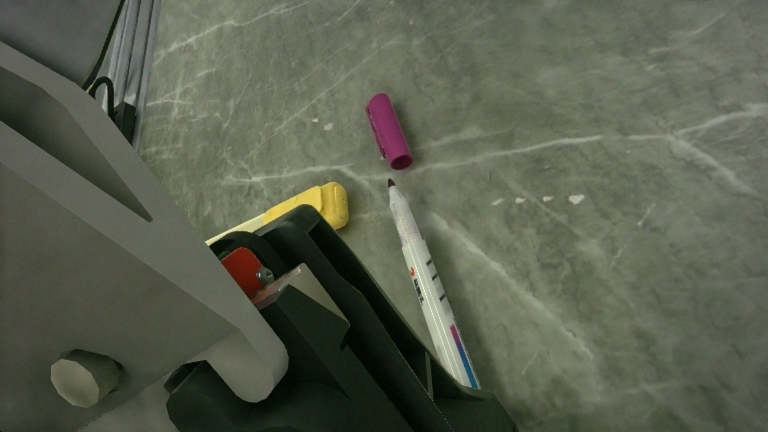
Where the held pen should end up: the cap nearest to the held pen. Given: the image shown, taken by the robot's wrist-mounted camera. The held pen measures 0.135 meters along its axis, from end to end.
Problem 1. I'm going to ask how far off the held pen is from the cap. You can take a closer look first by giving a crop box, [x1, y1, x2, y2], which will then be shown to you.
[330, 130, 430, 230]
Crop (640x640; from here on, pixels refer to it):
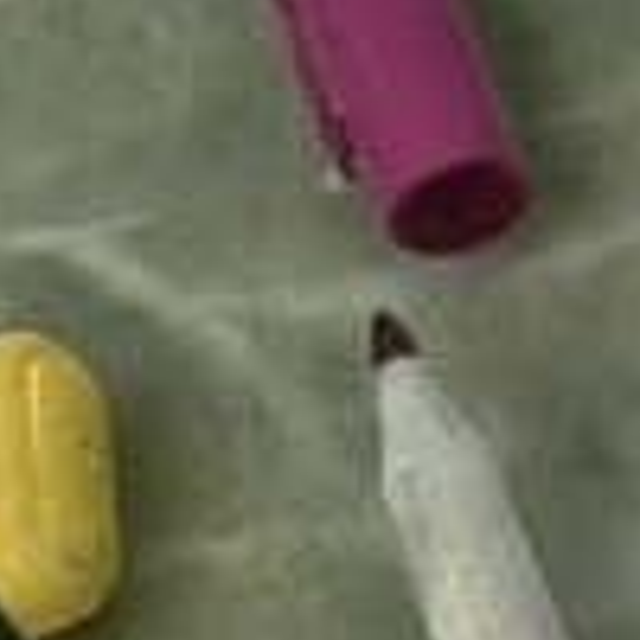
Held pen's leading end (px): [379, 312]
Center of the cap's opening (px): [458, 209]
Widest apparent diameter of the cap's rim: 128 px
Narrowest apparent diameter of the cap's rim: 77 px
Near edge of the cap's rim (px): [445, 172]
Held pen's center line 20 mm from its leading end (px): [463, 545]
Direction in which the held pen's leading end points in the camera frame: [-0.28, -0.82, 0.50]
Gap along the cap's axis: 8 mm
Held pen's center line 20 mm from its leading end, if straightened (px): [461, 544]
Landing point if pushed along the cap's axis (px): [347, 224]

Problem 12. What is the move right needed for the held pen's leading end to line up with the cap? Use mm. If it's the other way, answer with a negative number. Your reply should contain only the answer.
8

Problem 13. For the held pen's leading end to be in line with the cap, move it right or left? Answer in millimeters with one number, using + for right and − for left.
8

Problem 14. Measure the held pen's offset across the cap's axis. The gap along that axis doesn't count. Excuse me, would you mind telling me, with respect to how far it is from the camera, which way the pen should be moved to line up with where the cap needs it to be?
Farther from the camera
